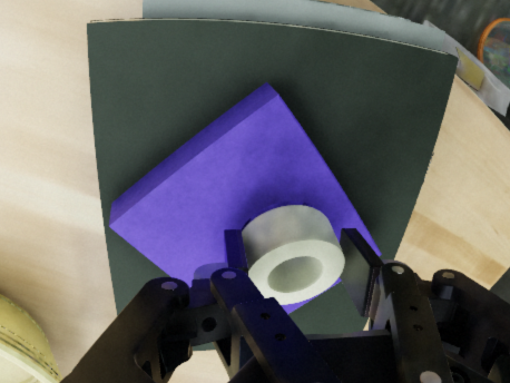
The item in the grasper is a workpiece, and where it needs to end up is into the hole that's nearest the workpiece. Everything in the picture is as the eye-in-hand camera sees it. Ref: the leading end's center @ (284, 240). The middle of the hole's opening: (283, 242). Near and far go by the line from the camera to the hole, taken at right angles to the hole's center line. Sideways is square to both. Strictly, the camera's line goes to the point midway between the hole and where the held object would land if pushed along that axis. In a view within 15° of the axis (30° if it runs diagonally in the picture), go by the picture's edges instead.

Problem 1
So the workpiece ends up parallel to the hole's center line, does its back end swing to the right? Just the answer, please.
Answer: Yes
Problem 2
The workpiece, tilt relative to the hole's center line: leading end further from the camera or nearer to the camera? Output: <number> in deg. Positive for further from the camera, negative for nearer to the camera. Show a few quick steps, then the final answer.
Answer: If it were straight, the workpiece would be seen about 41° from end-on
It's seen about 51° from end-on
Its back end leans 51 - 41 = 10° further from the camera, so its leading end points nearer to the camera
Final answer: -10
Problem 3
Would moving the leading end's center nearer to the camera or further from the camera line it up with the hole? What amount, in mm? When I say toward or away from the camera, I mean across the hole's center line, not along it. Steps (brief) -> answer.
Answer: Leading end at (284, 240), hole at (283, 242)
Gap along the axis ≈ 8.1 mm
Pushed straight in, it lands at (279, 229)
Its miss has a component of 13.5 px nearer to the camera
Scale that way ≈ 1.63 px/mm
Offset = 13.5 / 1.63 = 8.3 mm
Final answer: 8.3 mm further
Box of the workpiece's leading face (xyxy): [235, 204, 330, 271]
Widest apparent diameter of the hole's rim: 96 px
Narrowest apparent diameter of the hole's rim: 73 px
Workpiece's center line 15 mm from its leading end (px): (293, 266)
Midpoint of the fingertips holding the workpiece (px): (289, 248)
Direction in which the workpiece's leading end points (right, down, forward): [-0.14, -0.74, 0.65]
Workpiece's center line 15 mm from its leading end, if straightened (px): (293, 262)
